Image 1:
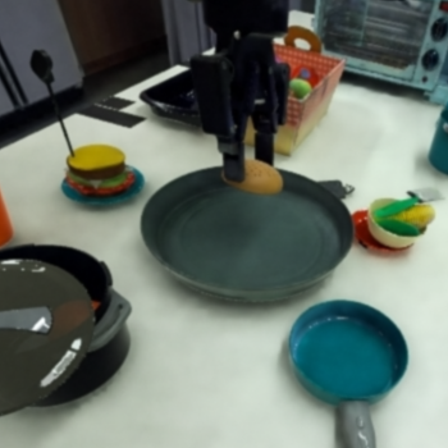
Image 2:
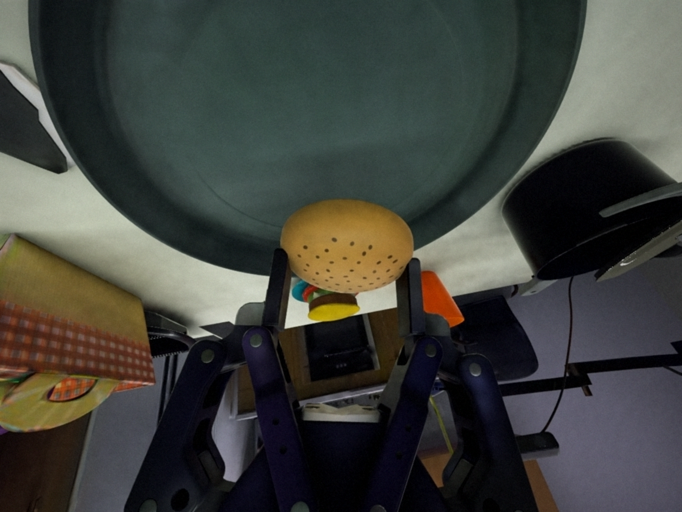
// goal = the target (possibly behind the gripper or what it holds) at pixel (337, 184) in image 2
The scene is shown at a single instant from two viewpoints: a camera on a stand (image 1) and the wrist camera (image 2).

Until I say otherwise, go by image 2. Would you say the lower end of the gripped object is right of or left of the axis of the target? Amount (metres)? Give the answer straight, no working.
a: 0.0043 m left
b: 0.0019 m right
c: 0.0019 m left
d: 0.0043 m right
c
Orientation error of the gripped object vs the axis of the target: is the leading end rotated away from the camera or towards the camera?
Away
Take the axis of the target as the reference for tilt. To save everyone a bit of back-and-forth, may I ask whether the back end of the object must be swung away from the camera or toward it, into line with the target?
Away
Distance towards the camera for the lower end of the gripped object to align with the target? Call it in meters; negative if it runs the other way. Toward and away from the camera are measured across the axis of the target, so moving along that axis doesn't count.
0.0009
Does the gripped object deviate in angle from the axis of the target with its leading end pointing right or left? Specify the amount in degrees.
14° right
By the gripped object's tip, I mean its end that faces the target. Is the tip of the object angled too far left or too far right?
Too far right
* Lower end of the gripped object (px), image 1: (252, 182)
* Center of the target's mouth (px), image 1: (253, 215)
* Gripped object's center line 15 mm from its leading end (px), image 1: (254, 168)
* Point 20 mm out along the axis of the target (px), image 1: (252, 200)
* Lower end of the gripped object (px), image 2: (346, 243)
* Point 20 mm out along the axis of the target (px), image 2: (342, 210)
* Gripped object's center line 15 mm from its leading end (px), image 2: (345, 267)
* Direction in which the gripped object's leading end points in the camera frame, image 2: [0.08, -0.83, 0.56]
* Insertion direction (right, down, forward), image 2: [-0.18, -0.86, 0.49]
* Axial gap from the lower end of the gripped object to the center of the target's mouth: 0.0416 m
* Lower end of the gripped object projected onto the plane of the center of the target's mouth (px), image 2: (334, 186)
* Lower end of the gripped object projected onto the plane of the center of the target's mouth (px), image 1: (253, 214)
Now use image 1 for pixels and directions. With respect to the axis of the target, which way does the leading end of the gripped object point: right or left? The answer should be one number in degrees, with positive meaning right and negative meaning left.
-10
